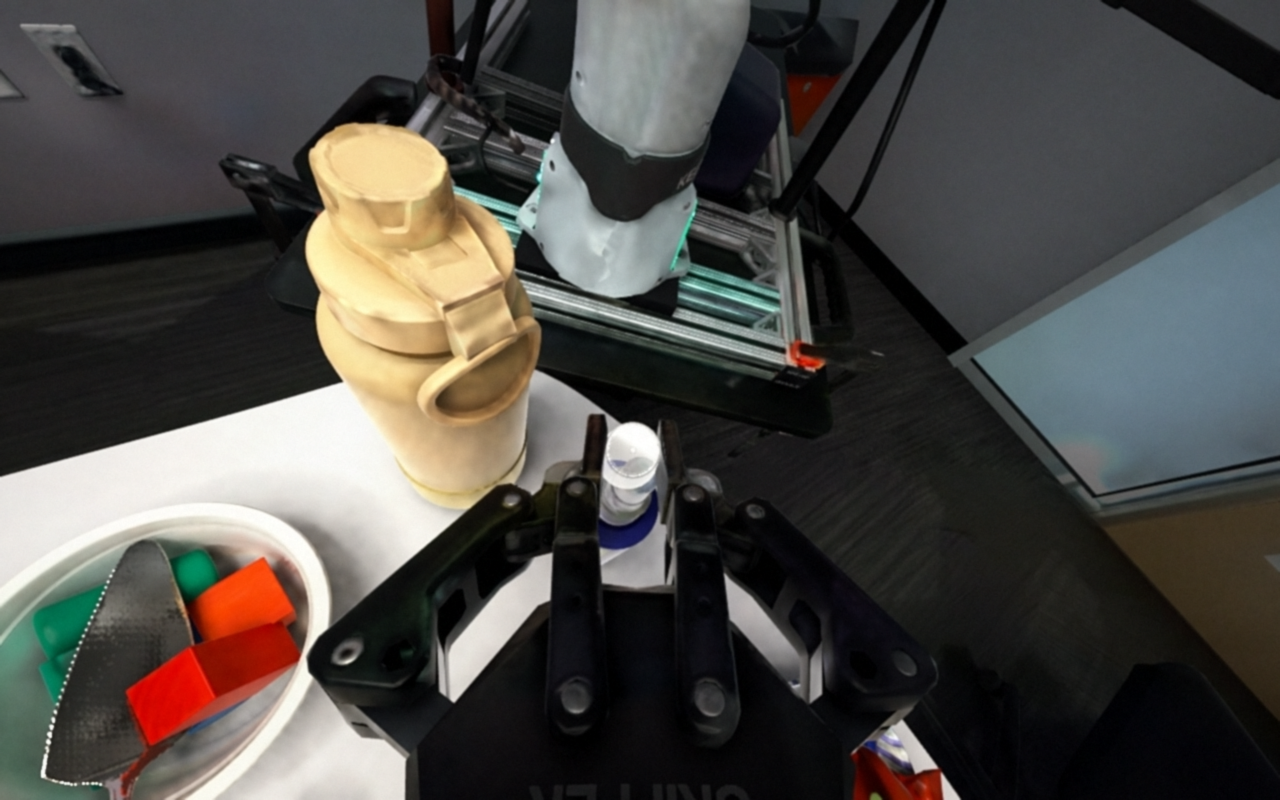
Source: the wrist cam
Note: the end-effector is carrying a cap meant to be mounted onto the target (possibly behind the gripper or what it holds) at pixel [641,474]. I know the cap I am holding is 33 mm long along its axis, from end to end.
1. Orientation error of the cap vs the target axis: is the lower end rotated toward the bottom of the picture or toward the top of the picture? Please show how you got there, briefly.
Lower end at (627, 457)
30 mm back along its center line: (632, 450)
If it were straight, that would be at (647, 431)
The difference has a component of 19.3 px toward the bottom of the picture
At about 2.45 px/mm, that's 19.3 / 2.45 = 7.9 mm
Its upper end leans asin(7.9 / 30) = 15° that way, so its lower end points toward the top of the picture
Final answer: up
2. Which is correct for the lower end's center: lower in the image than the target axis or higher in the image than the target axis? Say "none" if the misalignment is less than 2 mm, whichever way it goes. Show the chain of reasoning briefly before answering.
Lower end at (627, 457), target at (641, 474)
Gap along the axis ≈ 4.6 mm
Pushed straight on, it lands at (625, 460)
Its miss has a component of 12.1 px toward the top of the picture
Scale that way ≈ 2.12 px/mm
Offset = 12.1 / 2.12 = 5.7 mm
Final answer: higher
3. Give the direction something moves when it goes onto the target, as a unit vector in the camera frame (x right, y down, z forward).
[-0.27, 0.45, 0.85]
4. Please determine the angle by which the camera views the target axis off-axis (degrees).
24
